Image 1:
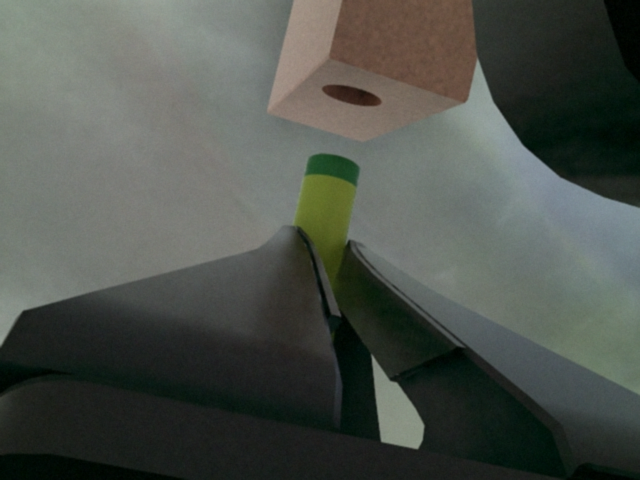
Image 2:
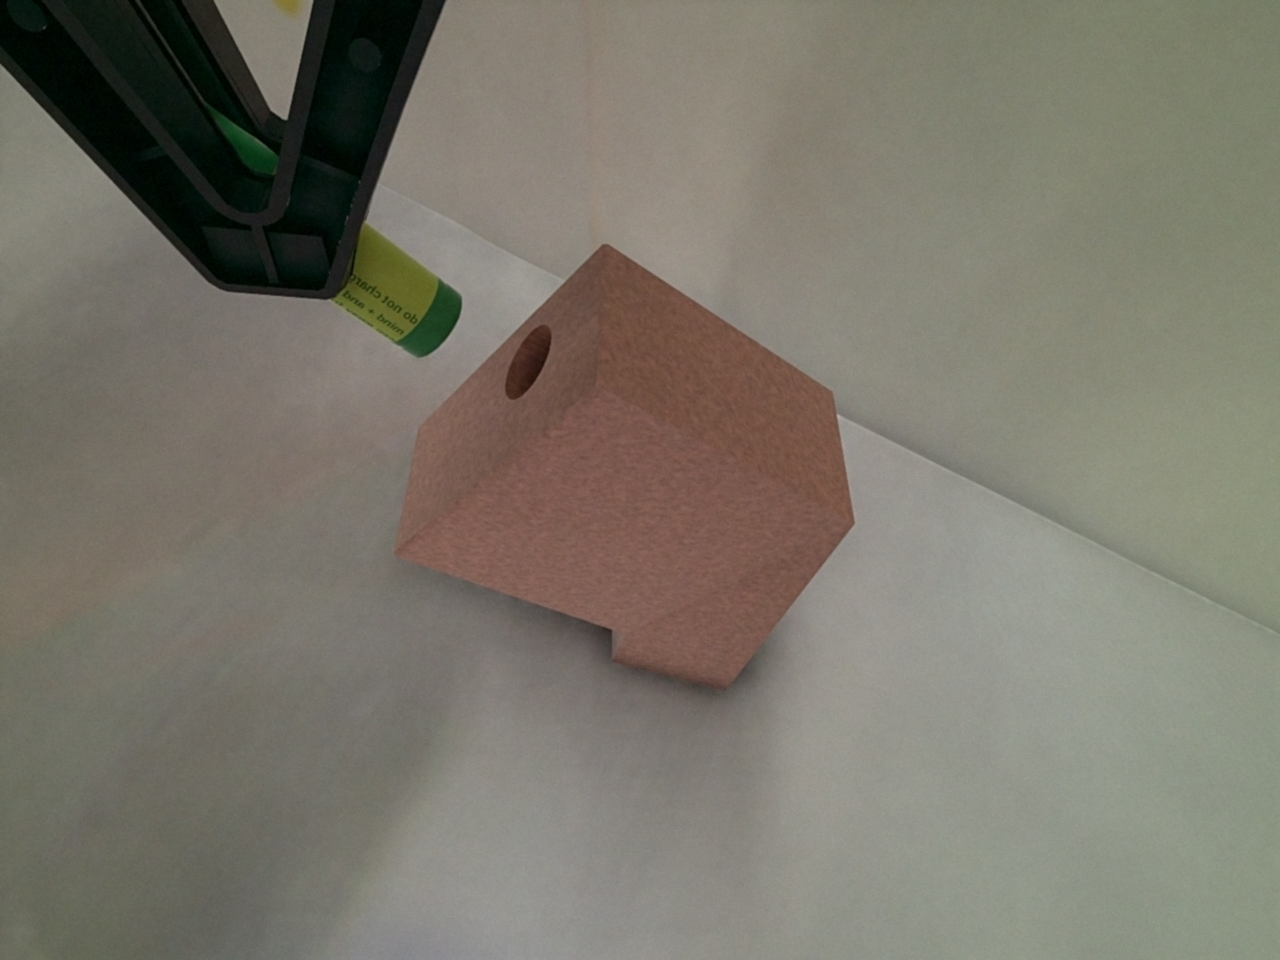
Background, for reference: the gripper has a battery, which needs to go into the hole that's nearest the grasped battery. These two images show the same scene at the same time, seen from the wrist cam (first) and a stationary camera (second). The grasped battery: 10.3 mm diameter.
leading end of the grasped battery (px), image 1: (335, 157)
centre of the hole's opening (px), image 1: (351, 95)
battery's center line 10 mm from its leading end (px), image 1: (324, 208)
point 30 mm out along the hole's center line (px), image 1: (314, 252)
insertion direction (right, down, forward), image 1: [0.23, -0.97, 0.05]
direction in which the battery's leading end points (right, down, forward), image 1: [0.20, -0.95, 0.22]
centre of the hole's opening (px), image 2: (527, 362)
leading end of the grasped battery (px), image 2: (445, 331)
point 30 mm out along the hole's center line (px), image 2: (314, 250)
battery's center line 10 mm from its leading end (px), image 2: (381, 285)
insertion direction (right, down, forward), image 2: [0.77, 0.36, 0.53]
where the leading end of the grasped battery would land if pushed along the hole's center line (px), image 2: (520, 369)
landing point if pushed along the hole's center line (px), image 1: (349, 98)
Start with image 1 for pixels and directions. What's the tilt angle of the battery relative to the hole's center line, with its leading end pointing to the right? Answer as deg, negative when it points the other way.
-1
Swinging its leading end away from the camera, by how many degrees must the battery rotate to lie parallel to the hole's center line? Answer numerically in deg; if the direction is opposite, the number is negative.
-10
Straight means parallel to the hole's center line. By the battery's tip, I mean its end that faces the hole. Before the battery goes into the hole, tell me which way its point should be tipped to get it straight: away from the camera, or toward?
Toward
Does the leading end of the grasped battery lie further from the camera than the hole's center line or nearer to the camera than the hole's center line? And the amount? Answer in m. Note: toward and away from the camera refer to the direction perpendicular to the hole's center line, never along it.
0.0018 m further
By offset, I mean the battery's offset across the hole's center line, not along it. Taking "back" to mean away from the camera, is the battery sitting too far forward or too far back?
too far back
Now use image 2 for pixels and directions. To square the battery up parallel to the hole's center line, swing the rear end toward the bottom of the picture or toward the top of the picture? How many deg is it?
8° down
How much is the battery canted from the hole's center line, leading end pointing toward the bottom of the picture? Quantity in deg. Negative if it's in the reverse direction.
8
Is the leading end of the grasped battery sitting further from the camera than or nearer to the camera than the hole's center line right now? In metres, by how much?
0.0011 m further
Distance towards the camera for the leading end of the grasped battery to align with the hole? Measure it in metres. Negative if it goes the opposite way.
0.0011
